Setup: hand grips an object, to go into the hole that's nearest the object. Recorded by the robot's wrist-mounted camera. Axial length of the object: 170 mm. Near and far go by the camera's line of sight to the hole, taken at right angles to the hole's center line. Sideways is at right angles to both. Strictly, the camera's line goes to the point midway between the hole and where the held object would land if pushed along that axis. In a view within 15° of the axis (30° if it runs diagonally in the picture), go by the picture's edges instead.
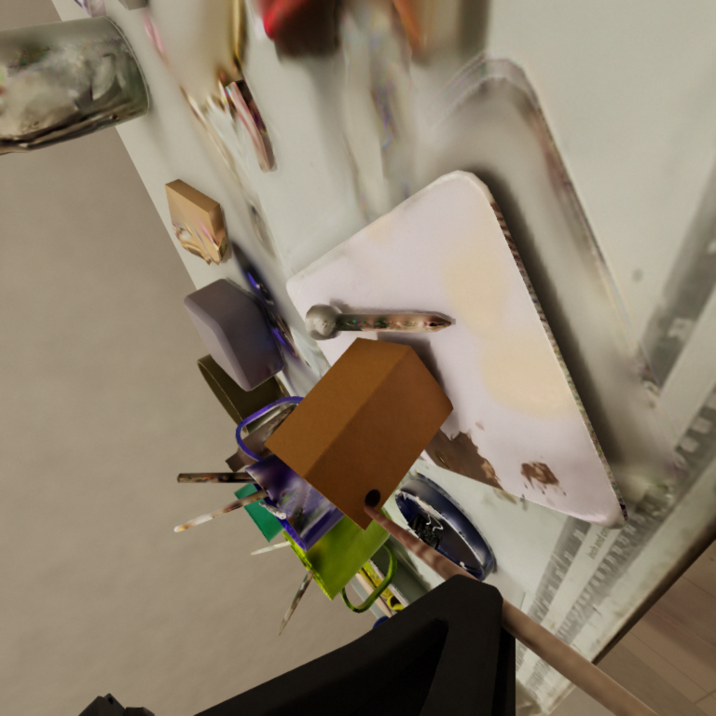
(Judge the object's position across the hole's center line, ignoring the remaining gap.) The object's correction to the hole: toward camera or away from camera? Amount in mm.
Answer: Away from camera, 2.4 mm.

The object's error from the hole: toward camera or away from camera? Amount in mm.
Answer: Toward camera, 2.4 mm.

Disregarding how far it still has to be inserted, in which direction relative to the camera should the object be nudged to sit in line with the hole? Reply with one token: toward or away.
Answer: away

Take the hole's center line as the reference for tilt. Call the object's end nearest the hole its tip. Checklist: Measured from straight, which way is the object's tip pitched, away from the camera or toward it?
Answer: The tip is pitched 11.5° away from the camera.

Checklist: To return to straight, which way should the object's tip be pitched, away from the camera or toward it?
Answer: The tip should be pitched 11.5° toward the camera.

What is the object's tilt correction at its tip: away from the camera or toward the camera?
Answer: The tip needs 11.5° toward the camera.

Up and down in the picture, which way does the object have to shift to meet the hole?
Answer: Up
